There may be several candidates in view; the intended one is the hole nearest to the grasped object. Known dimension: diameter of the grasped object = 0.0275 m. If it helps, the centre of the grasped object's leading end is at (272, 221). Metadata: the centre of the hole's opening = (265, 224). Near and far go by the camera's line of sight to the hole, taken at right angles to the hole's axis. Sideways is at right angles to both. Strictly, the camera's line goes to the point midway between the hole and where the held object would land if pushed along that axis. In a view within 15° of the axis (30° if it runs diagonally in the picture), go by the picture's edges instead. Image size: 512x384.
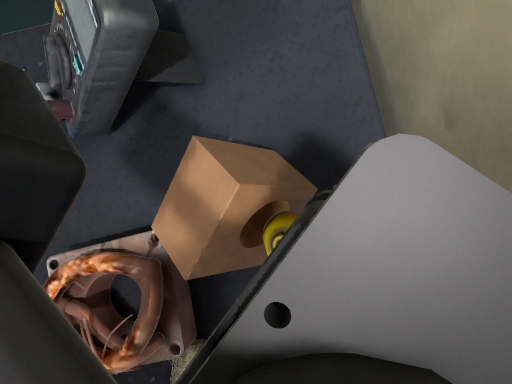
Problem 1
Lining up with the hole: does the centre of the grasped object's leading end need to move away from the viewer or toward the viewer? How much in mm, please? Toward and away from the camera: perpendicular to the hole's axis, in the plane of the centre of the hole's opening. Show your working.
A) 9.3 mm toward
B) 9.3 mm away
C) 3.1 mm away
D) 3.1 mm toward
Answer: Leading end at (272, 221), hole at (265, 224)
Gap along the axis ≈ 3.0 mm
Pushed straight in, it lands at (268, 217)
Its miss has a component of 3.0 px toward the viewer
Scale that way ≈ 0.96 px/mm
Offset = 3.0 / 0.96 = 3.1 mm
=> C

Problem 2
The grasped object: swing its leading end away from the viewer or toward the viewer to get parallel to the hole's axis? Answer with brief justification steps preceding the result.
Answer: Leading end at (272, 221)
10 mm back along its center line: (287, 235)
If it were straight, that would be at (285, 235)
The difference has a component of 1.1 px away from the viewer
At about 0.88 px/mm, that's 1.1 / 0.88 = 1.2 mm
Its tail end leans asin(1.2 / 10) = 7° that way, so its leading end points toward the viewer
=> away

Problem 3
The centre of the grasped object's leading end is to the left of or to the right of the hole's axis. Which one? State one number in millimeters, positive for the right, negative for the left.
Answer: 3.4
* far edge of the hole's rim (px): (274, 234)
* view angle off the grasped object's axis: 70 deg
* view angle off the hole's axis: 62 deg
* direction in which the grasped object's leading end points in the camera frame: [-0.67, -0.60, 0.43]
